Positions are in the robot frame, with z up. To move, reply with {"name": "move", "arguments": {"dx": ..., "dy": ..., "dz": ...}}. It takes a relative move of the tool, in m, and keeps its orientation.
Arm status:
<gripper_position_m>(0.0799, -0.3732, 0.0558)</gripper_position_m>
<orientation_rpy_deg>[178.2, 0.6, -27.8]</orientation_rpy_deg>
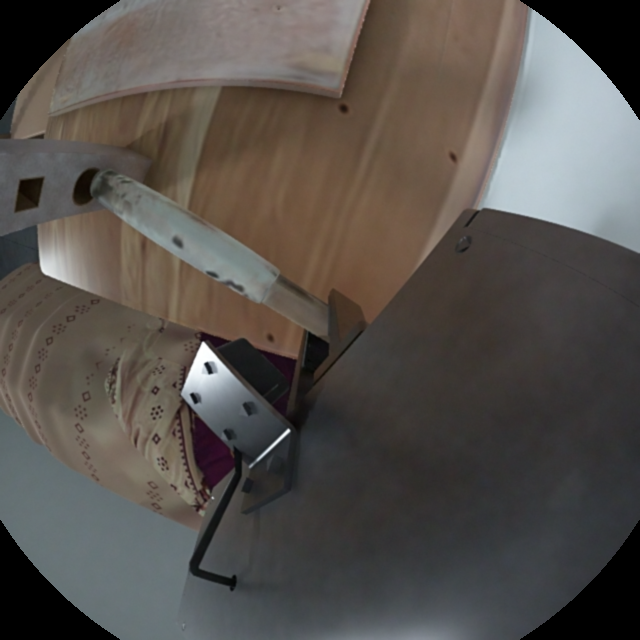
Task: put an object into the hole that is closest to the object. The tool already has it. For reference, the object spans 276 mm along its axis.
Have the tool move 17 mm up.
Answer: {"name": "move", "arguments": {"dx": 0.0000, "dy": 0.0000, "dz": 0.0170}}
